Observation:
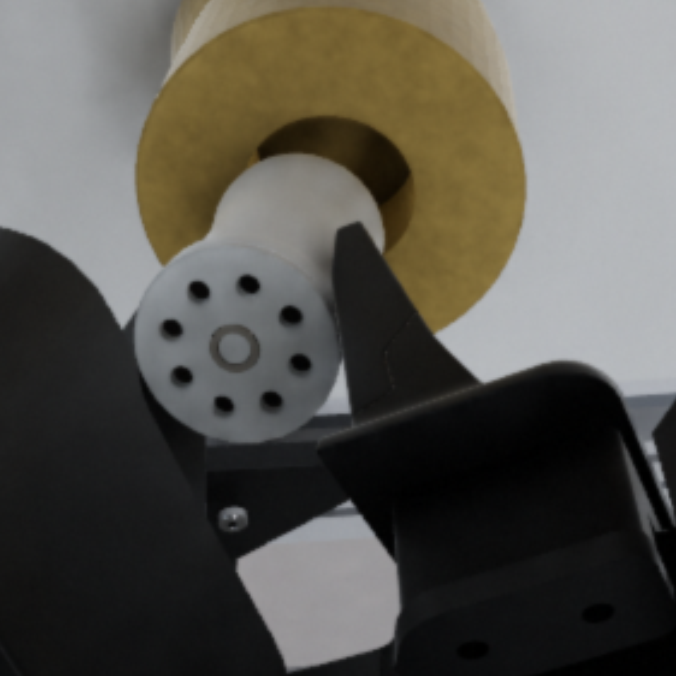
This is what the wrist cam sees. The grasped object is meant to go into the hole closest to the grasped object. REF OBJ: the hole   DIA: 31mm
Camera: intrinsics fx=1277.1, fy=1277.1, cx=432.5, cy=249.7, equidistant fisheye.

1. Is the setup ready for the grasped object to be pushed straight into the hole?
No. Tilt the grasped object's rear end 6° to the right and 11° further from the camera, pivoting on its leading end. Move the grasped object 3.7 mm to the right and 6.6 mm nearer to the camera. Then guide it straight in.
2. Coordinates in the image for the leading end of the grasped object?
[300, 233]
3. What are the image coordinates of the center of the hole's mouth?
[328, 195]
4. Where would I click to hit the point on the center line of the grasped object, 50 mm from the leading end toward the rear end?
[242, 334]
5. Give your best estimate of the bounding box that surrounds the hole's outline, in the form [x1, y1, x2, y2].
[243, 116, 415, 270]
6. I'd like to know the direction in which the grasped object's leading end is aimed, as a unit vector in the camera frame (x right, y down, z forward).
[0.07, -0.30, 0.95]
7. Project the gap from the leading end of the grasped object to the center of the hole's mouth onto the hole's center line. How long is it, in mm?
3.7 mm
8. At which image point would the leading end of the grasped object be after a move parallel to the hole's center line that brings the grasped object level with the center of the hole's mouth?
[302, 224]
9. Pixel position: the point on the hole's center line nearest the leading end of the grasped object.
[327, 205]
